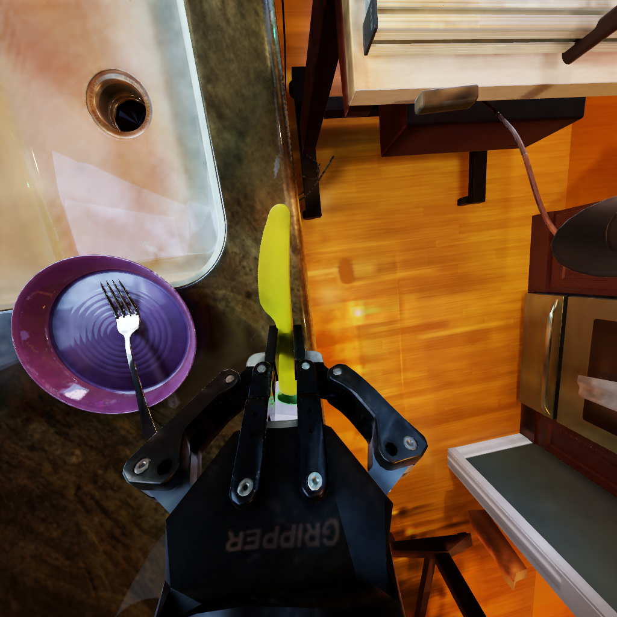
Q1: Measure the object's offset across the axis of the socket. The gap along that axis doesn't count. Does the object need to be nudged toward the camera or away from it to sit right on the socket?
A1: Away from it
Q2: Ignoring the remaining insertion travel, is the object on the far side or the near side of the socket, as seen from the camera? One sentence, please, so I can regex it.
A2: It is on the near side.
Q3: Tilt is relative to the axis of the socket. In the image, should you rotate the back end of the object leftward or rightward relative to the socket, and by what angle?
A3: Rightward, 8°
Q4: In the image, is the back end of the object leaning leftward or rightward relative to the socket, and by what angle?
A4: Leftward, 8°
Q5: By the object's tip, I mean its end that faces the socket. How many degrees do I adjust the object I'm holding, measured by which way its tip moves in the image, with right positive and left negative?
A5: -8°
